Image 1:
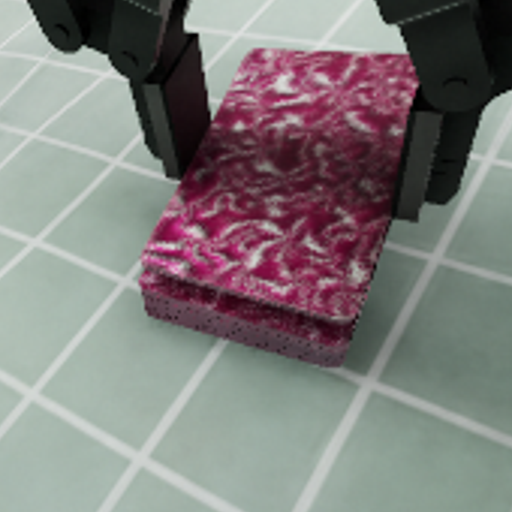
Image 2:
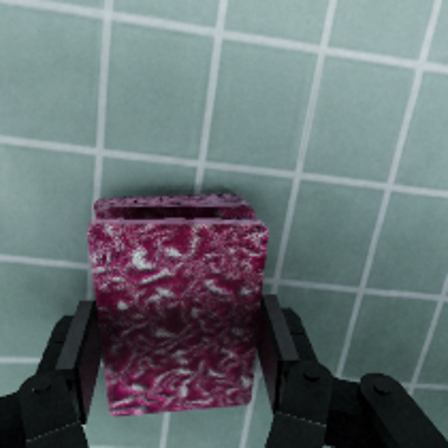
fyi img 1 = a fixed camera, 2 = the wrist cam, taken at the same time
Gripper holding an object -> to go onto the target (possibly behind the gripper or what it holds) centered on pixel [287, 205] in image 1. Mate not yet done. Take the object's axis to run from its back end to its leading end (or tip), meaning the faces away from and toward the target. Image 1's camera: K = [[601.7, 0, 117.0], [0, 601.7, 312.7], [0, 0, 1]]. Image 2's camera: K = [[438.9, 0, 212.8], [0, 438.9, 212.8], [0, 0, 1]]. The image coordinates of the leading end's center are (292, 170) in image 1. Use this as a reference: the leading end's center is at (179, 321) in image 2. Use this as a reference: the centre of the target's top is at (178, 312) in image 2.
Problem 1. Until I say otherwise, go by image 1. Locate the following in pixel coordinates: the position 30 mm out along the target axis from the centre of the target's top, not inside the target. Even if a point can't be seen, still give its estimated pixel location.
(289, 120)
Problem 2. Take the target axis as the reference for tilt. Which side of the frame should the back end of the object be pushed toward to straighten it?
Right
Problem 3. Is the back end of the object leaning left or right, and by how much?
Left, 3°
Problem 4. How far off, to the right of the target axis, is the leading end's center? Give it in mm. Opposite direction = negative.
+1.2
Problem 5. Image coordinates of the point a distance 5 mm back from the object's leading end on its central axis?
(291, 158)
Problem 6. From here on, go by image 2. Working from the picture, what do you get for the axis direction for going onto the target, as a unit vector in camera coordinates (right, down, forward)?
[-0.08, -0.31, 0.95]
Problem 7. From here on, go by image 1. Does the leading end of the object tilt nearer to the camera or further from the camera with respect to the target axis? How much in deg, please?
9° further
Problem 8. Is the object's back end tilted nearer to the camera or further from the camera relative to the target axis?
Nearer
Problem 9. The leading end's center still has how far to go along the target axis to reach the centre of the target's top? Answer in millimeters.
11.2 mm
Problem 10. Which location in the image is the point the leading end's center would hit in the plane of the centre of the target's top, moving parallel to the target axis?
(291, 199)
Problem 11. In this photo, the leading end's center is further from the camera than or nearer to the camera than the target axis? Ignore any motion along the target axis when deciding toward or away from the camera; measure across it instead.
Further
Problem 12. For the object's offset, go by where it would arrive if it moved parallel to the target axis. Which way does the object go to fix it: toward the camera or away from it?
Toward the camera, 2.6 mm.
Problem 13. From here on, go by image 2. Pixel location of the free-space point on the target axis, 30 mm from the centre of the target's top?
(179, 359)
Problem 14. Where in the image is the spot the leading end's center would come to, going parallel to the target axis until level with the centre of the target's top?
(179, 306)
